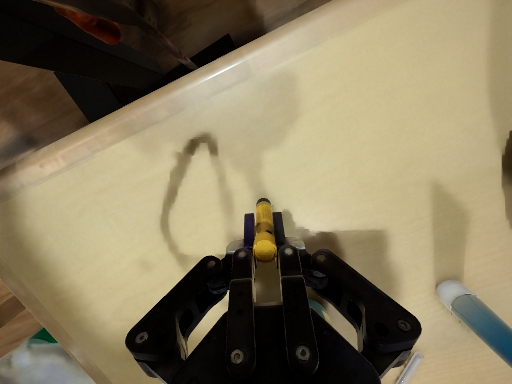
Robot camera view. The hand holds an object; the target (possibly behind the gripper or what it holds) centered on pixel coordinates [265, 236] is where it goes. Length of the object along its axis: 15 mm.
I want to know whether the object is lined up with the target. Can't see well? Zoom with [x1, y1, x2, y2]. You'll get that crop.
[200, 190, 300, 290]
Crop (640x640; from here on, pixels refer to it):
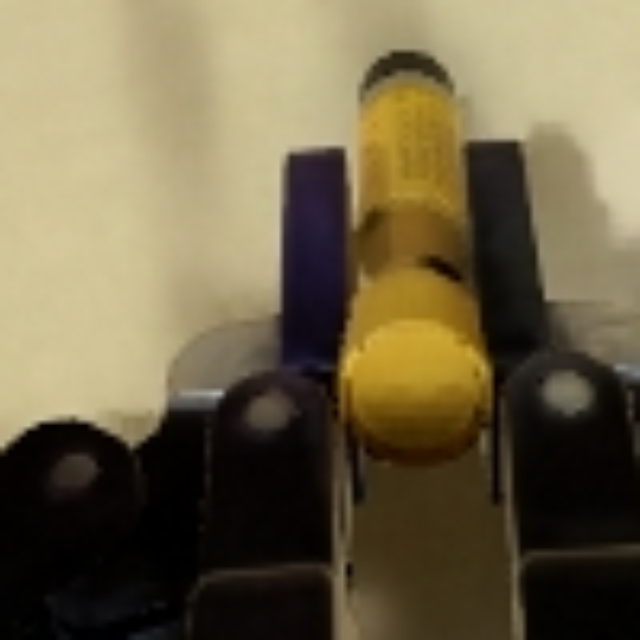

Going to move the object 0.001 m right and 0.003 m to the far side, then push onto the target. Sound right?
Not yet. Tilt the object's back end 9° to the far side, pivoting on its leading end. Then make that move, and push it straight on.

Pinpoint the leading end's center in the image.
[413, 337]

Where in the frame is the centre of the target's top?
[419, 299]

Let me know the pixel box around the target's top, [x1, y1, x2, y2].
[369, 254, 469, 344]

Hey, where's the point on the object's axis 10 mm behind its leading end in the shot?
[414, 374]

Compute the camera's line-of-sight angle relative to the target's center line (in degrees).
29

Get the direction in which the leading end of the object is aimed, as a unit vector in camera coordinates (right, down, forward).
[0.03, -0.17, 0.99]

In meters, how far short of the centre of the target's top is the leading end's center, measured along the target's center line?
0.014 m

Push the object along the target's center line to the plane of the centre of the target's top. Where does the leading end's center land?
[410, 276]

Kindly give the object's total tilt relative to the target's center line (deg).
9
